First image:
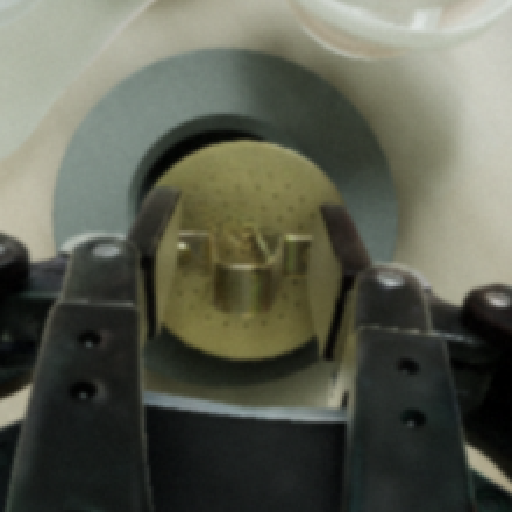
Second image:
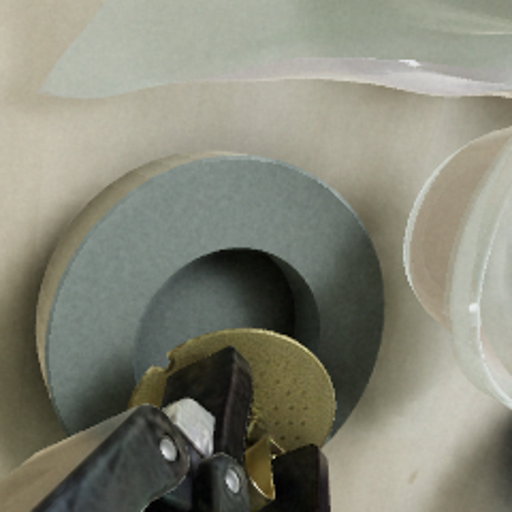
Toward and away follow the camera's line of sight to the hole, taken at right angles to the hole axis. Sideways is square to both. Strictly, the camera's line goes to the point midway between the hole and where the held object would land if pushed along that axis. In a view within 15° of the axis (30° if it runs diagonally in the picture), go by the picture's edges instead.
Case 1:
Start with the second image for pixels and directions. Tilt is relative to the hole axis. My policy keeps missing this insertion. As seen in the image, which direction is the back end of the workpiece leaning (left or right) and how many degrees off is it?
Left, 14 degrees
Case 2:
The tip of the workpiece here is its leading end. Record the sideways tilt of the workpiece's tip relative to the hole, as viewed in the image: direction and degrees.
Right, 14°
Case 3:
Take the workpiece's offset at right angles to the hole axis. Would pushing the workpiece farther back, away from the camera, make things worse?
Yes
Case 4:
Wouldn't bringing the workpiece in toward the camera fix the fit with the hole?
Yes
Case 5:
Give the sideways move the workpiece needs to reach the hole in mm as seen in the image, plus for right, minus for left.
+14 mm
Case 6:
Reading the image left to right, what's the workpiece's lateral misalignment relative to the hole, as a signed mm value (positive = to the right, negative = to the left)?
-14 mm
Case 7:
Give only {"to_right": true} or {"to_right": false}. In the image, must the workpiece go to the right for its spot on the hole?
{"to_right": true}
